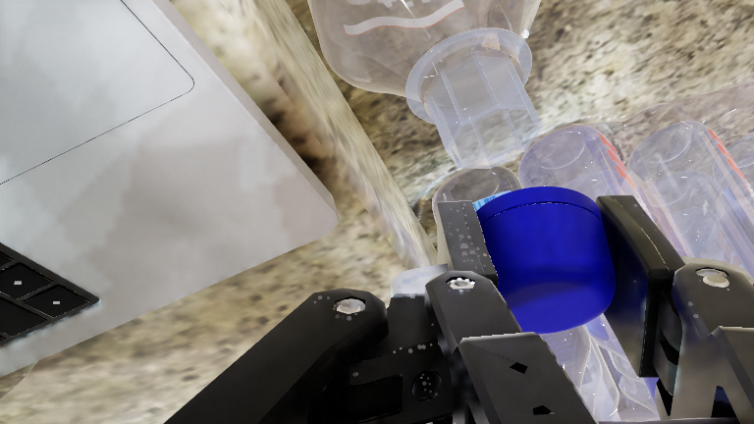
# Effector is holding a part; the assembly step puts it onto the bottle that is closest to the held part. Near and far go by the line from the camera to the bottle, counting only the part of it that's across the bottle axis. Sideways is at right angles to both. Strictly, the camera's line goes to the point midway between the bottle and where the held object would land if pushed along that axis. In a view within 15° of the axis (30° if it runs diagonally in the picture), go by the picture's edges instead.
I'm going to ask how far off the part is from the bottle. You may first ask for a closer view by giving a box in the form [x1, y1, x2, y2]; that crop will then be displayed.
[400, 60, 720, 380]
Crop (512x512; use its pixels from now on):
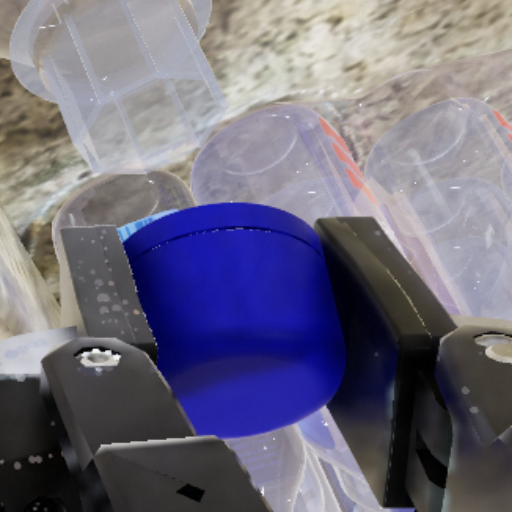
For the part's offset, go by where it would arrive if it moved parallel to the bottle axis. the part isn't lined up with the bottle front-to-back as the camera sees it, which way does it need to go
forward, toward the camera
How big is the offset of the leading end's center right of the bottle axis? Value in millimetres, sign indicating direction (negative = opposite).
0.1
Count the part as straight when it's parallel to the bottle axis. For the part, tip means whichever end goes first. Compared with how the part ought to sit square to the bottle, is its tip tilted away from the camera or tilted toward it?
Away from the camera
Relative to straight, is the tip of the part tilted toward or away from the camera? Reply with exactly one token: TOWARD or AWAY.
AWAY
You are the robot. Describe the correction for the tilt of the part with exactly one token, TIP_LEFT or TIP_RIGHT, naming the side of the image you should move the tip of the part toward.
TIP_LEFT
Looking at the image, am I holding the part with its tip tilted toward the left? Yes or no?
No
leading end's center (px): (212, 265)
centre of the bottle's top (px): (151, 125)
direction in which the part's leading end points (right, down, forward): [-0.02, -0.81, 0.58]
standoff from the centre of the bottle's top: 24.4 mm
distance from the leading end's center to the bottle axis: 2.0 mm
